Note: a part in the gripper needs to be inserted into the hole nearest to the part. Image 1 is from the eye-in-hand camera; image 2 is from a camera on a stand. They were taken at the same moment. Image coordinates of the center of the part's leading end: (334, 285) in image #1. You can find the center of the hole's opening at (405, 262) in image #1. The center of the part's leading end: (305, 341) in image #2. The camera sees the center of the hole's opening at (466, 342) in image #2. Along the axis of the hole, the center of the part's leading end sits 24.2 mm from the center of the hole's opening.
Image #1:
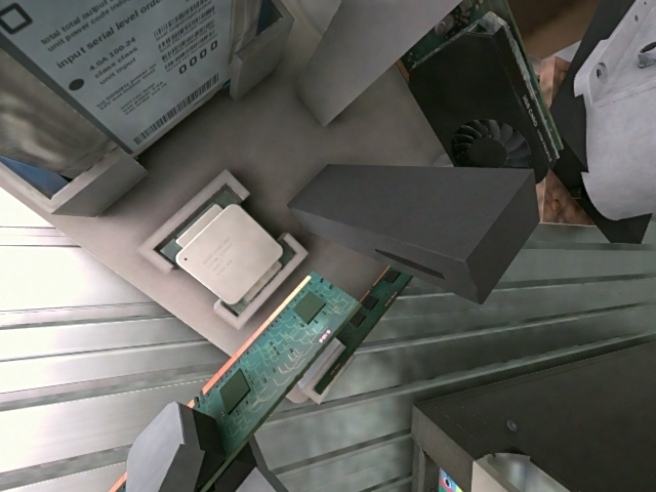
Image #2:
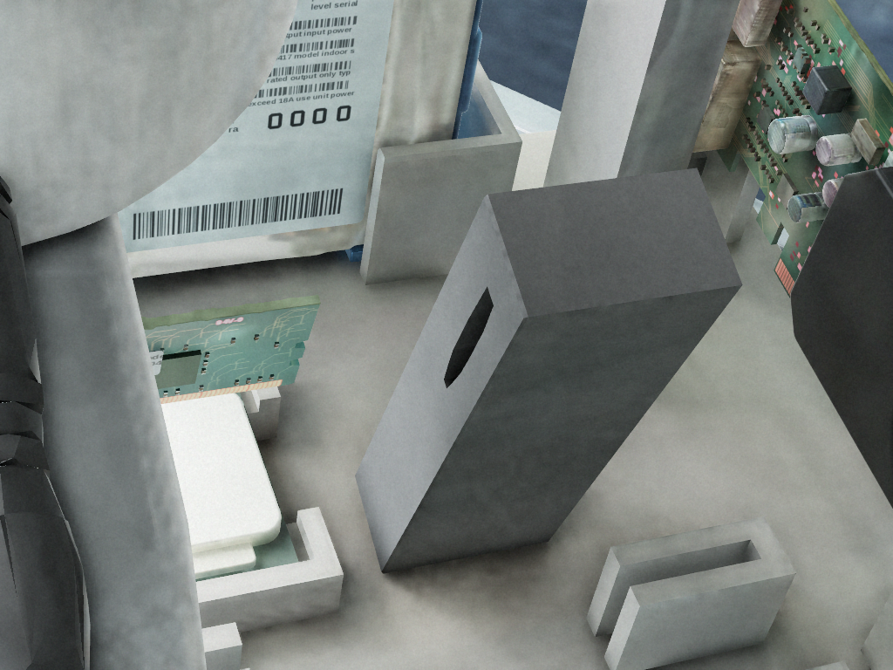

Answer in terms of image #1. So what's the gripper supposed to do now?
Shift the part 14.3 mm right. Then push it straight in.
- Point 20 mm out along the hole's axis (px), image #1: (372, 303)
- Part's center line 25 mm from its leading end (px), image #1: (286, 339)
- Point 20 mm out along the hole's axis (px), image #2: (354, 359)
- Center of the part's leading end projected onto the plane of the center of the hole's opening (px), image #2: (437, 322)
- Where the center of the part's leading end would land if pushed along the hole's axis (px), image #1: (375, 238)
